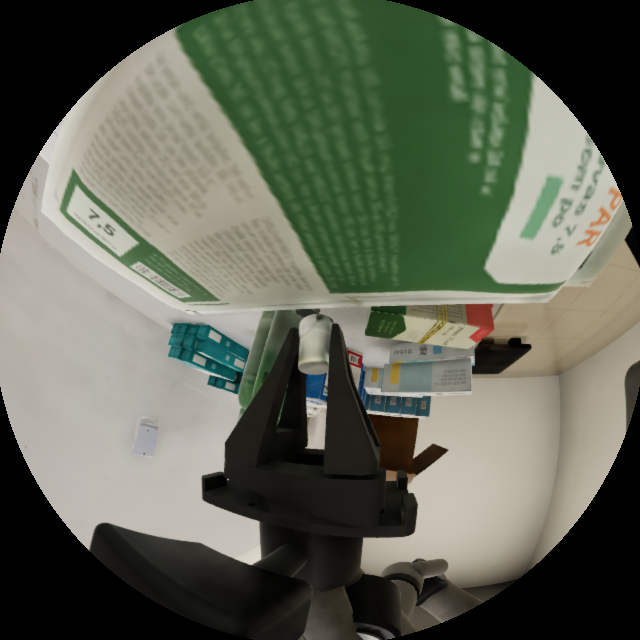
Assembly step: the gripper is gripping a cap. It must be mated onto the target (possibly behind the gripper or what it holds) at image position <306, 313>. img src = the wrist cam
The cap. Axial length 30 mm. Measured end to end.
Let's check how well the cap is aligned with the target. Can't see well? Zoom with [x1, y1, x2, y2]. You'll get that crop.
[270, 290, 370, 390]
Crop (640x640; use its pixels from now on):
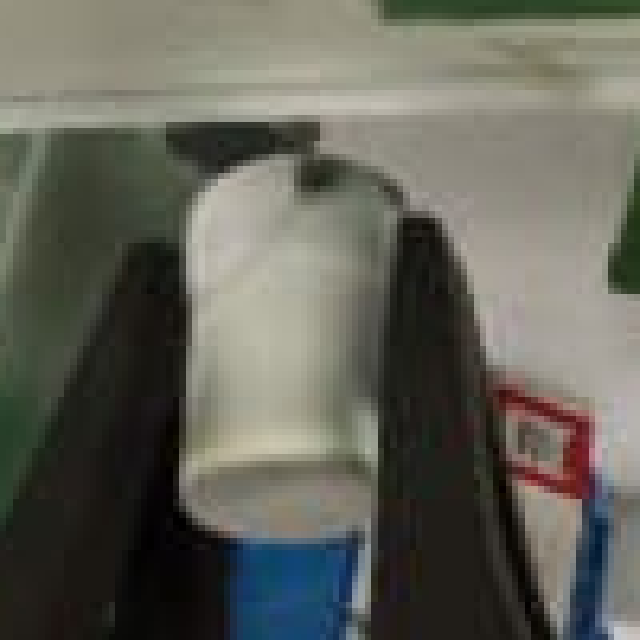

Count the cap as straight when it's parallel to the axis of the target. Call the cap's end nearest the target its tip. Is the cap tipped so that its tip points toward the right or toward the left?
Its tip points toward the left.

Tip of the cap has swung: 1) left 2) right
1

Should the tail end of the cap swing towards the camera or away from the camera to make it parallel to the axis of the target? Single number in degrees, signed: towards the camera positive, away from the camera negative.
-12.8

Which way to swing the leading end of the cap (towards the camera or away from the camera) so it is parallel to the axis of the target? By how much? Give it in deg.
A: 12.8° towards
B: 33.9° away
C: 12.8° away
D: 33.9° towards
A
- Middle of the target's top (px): (231, 148)
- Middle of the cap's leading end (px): (299, 218)
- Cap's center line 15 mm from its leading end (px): (290, 355)
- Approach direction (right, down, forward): [0.19, -0.89, 0.42]
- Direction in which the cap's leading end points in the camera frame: [0.05, -0.80, 0.60]
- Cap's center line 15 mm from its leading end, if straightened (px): (267, 366)
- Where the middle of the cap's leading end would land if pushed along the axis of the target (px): (312, 162)
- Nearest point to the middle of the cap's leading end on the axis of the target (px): (217, 203)
